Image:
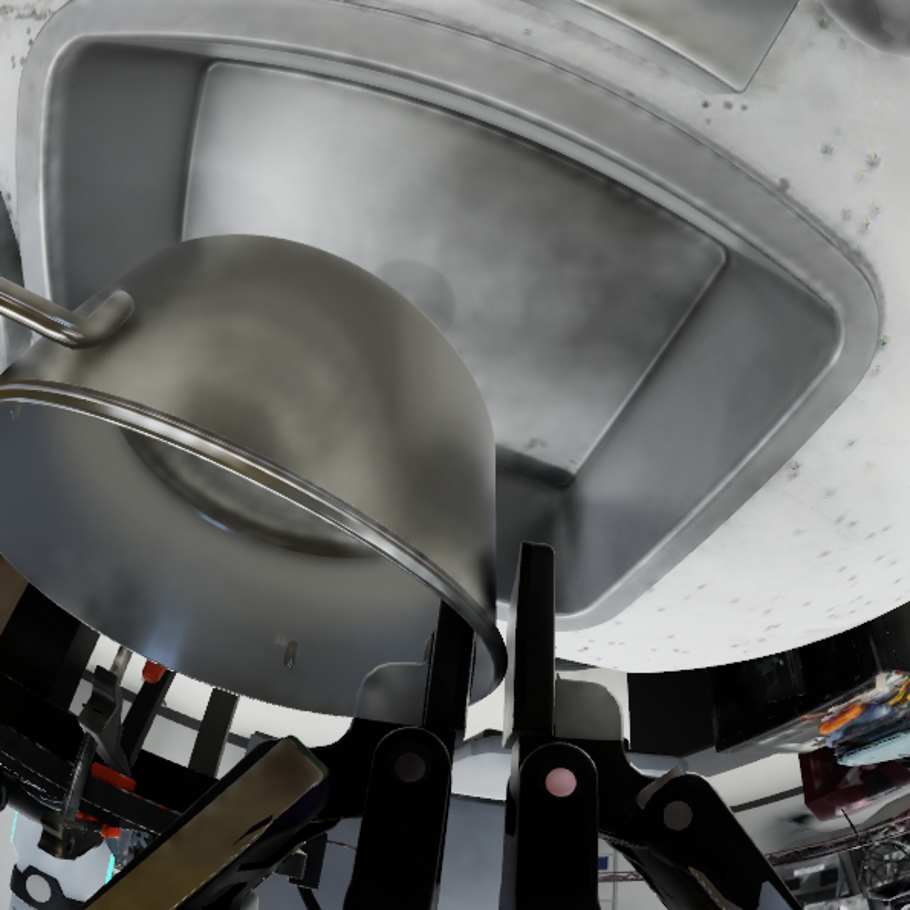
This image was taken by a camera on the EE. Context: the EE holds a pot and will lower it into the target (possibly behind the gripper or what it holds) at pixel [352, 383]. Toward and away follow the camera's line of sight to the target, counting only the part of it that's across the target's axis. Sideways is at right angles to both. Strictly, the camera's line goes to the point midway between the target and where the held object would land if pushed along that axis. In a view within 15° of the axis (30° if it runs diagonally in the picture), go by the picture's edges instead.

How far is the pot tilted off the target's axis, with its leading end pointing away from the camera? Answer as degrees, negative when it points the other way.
-4
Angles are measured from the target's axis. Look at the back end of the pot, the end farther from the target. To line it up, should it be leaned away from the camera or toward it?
Toward it
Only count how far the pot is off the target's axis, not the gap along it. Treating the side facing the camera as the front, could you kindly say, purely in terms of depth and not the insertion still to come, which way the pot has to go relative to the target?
Toward the front
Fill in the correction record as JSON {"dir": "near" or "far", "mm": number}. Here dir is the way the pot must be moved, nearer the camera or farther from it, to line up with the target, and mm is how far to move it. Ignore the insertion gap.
{"dir": "near", "mm": 16}
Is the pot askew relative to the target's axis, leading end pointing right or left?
left
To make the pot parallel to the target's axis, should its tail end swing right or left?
left
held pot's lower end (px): (283, 421)
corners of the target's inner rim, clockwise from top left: (52, 39), (861, 327), (574, 620), (82, 453)
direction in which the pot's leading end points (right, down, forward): [0.08, -0.77, 0.64]
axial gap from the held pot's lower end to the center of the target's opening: 9 mm
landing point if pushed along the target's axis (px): (296, 401)
